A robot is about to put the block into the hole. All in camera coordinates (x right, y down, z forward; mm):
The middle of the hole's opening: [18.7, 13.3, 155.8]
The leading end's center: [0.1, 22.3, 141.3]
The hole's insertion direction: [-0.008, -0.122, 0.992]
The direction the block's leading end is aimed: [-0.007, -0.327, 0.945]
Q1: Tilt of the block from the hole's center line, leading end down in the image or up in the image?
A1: up

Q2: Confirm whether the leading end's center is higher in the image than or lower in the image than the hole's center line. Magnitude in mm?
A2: 7.2 mm lower

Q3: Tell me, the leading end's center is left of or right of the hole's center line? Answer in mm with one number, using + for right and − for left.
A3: -18.7
